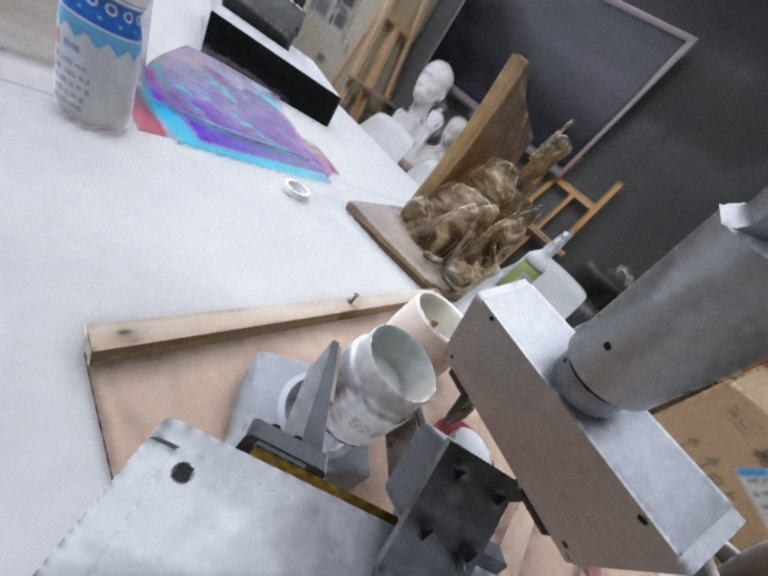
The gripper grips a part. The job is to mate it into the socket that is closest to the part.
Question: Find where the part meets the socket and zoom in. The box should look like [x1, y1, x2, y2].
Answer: [240, 260, 520, 540]
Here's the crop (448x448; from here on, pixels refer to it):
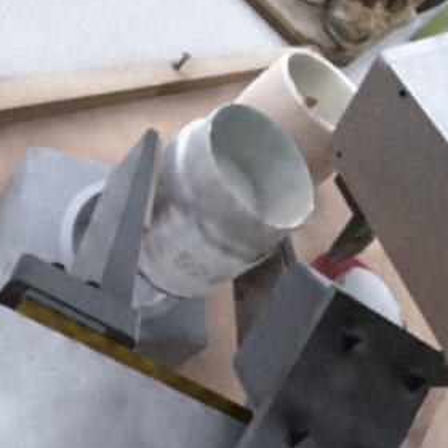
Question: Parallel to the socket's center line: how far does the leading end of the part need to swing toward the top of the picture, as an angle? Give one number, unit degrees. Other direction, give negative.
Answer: -4
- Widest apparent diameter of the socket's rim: 124 px
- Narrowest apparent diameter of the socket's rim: 105 px
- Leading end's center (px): [175, 228]
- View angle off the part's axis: 43°
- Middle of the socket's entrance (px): [130, 242]
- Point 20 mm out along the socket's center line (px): [153, 219]
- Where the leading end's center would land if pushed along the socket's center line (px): [127, 273]
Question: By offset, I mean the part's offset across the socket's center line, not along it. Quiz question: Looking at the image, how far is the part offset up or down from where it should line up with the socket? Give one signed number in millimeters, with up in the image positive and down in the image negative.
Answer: -8.3 mm
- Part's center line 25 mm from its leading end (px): [215, 197]
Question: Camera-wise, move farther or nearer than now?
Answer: Farther
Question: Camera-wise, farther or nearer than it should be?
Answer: Nearer
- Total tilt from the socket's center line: 4°
